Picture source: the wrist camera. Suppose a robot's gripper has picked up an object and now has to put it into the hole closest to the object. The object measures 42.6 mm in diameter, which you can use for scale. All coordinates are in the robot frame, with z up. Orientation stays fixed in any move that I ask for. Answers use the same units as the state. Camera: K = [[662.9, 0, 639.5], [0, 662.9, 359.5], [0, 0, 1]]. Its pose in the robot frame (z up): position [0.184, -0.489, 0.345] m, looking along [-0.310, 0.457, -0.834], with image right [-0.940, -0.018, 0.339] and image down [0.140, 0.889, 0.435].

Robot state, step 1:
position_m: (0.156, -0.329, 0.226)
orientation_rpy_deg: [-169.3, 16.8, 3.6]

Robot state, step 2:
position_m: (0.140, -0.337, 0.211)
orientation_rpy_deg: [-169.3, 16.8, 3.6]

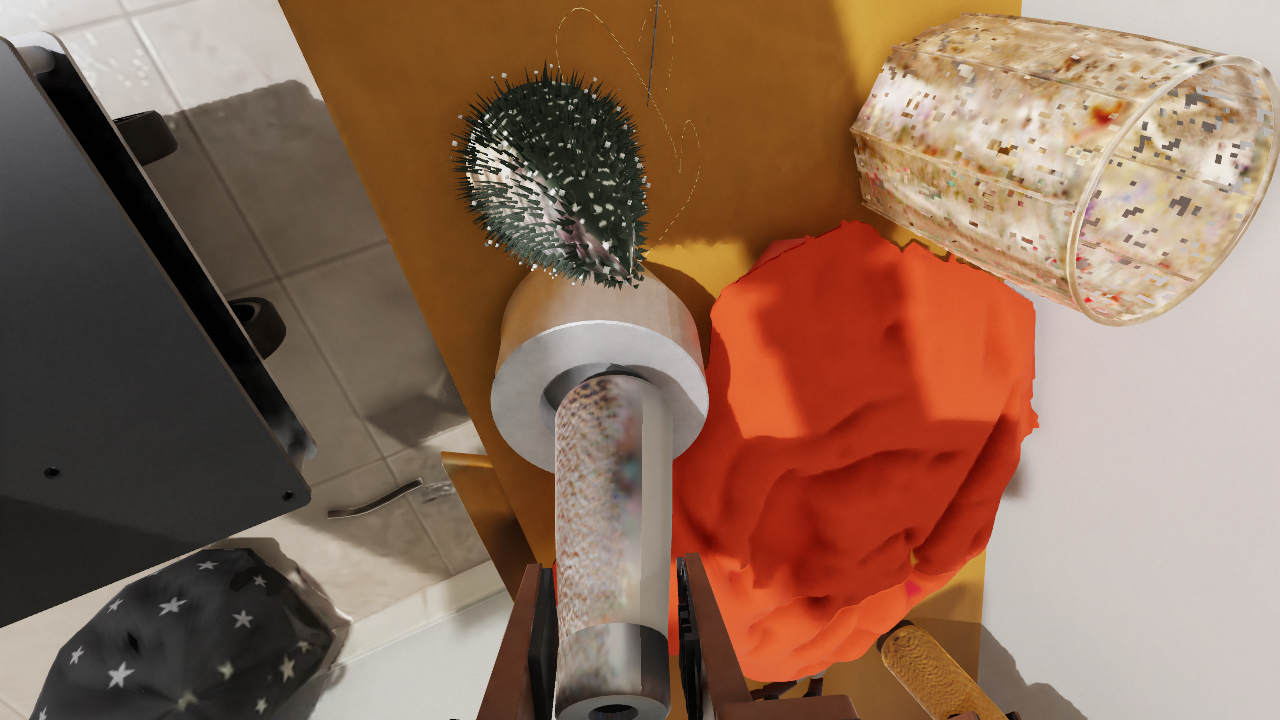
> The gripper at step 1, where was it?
(0.156, -0.329, 0.226)
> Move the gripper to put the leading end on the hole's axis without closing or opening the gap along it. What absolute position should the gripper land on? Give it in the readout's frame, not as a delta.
(0.144, -0.327, 0.207)
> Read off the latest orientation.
[-169.3, 16.8, 3.6]
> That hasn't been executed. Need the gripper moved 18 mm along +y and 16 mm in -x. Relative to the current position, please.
(-0.016, 0.018, 0.000)
